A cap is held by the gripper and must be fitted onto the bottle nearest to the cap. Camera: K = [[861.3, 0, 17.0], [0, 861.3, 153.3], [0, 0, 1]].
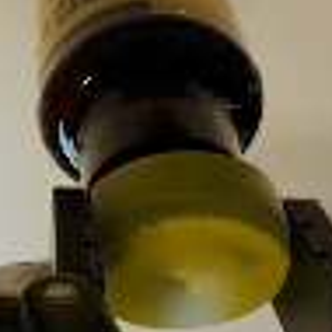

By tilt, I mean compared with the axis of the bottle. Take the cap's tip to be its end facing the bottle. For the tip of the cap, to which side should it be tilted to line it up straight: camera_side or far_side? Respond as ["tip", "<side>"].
["tip", "far_side"]
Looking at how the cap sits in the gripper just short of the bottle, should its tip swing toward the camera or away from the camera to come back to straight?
Its tip should swing 7° away from the camera.
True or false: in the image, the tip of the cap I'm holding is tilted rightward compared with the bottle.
True
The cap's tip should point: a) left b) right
a
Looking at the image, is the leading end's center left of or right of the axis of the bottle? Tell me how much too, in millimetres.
1.5 mm right
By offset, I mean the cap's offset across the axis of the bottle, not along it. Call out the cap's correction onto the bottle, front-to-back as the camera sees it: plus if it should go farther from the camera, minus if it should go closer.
-3.0 mm
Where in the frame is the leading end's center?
(177, 218)
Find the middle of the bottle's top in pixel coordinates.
(166, 199)
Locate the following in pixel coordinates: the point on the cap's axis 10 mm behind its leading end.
(183, 260)
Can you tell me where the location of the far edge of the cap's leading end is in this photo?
(187, 272)
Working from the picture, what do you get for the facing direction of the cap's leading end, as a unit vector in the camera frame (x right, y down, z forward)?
[0.01, -0.75, 0.66]
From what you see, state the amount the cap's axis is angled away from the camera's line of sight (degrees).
53
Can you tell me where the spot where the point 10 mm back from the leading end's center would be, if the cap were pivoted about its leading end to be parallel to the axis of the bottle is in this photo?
(184, 256)
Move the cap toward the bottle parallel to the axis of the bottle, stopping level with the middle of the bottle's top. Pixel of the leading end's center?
(175, 208)
